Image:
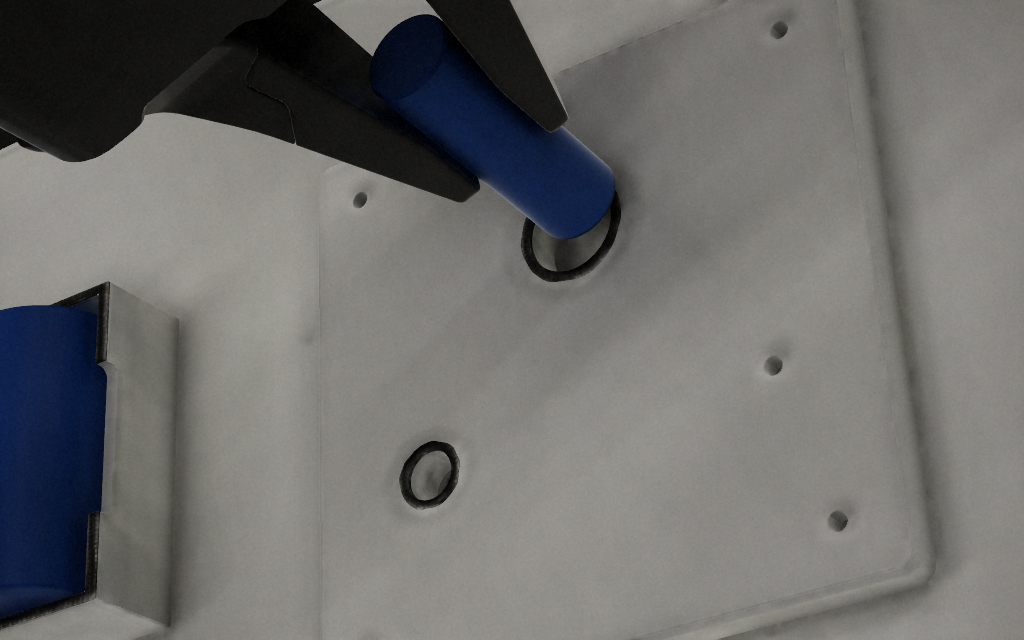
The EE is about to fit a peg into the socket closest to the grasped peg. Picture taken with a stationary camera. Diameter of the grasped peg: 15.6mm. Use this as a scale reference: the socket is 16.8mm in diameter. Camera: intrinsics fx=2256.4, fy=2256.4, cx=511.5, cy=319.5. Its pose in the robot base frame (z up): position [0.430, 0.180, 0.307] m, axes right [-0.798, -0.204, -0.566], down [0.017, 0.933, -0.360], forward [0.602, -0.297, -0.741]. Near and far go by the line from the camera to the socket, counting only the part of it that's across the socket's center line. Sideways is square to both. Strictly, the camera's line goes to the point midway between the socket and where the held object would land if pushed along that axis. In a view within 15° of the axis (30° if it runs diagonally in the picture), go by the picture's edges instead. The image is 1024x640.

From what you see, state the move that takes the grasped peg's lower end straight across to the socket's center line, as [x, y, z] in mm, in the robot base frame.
[4.6, 2.6, 0.0]

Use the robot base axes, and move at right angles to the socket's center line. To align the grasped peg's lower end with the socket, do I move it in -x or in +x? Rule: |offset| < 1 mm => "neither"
+x

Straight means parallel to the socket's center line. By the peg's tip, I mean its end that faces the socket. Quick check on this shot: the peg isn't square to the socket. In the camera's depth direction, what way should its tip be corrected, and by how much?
Away from the camera, 4°

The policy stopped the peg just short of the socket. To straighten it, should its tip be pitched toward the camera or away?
Its tip should be pitched away from the camera.

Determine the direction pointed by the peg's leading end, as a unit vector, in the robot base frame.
[-0.03, 0.07, -1.00]

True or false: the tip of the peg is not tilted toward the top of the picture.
True

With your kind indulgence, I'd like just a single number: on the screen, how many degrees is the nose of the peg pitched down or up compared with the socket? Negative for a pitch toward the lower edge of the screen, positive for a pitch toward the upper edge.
-3°

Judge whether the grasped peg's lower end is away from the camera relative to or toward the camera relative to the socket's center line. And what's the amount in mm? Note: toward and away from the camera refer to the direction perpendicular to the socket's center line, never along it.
2.6 mm toward

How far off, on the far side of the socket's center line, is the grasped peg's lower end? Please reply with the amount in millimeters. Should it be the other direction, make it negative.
-2.6

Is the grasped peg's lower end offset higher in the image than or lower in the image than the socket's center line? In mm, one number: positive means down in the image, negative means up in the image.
-4.6

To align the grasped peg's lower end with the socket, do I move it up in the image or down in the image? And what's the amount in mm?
4.6 mm down
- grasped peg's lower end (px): (579, 200)
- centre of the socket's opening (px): (569, 226)
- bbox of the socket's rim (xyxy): [530, 182, 611, 271]
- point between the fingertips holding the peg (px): (516, 142)
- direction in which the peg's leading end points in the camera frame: [0.57, 0.43, 0.70]
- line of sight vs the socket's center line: 42°
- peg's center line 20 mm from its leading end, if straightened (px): (513, 152)
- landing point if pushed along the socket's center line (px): (594, 211)
